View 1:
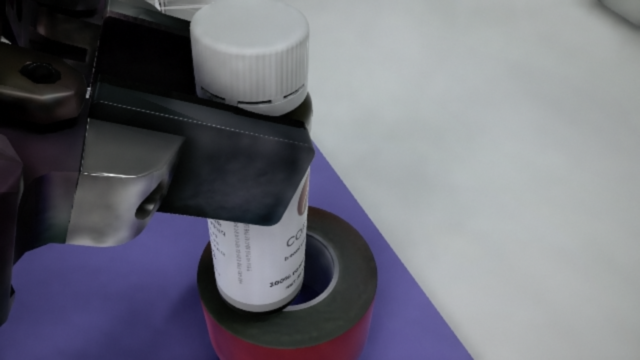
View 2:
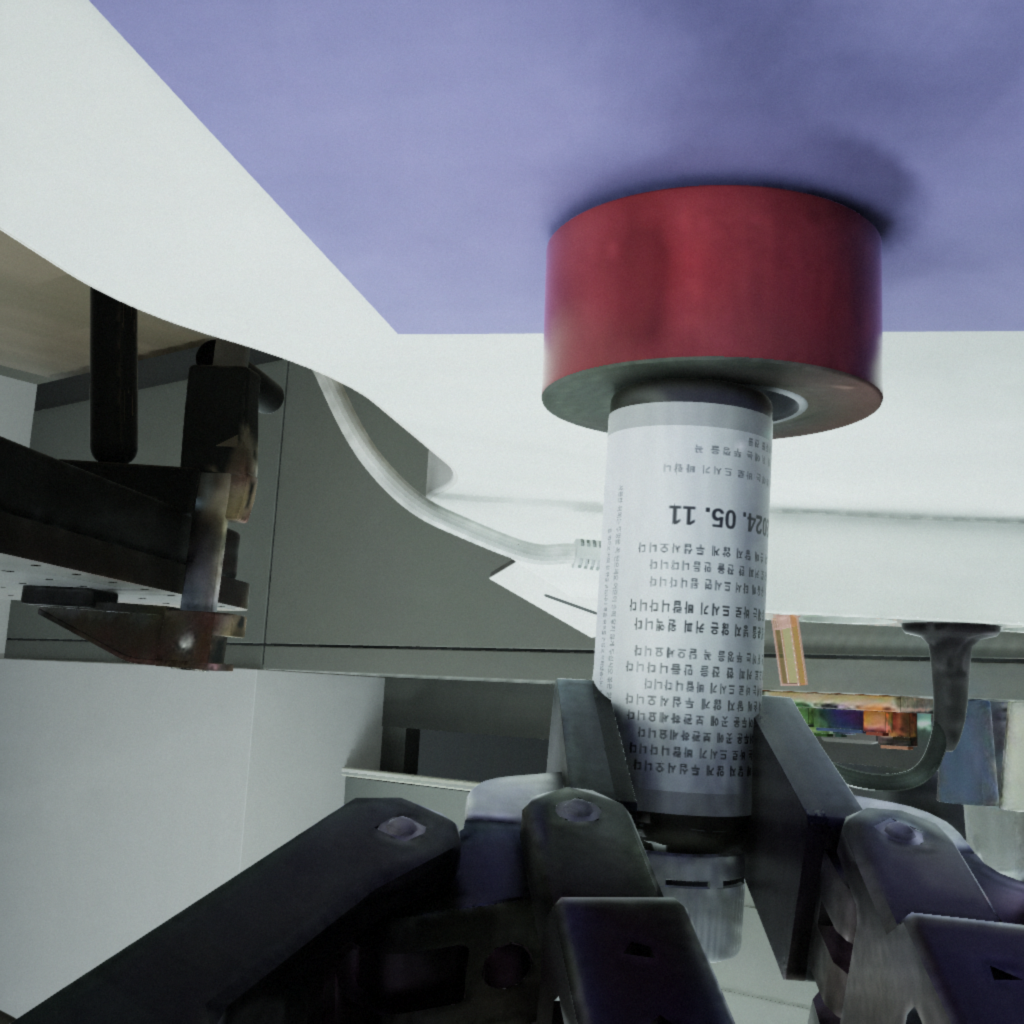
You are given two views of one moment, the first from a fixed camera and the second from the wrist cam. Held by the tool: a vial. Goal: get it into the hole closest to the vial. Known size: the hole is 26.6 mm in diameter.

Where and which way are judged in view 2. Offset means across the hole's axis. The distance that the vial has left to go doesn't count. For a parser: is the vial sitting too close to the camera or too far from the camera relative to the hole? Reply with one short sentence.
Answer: It is too close to the camera.
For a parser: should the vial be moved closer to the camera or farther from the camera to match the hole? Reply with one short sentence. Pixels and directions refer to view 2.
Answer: It should be moved farther from the camera.
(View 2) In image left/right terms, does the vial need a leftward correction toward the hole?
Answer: No
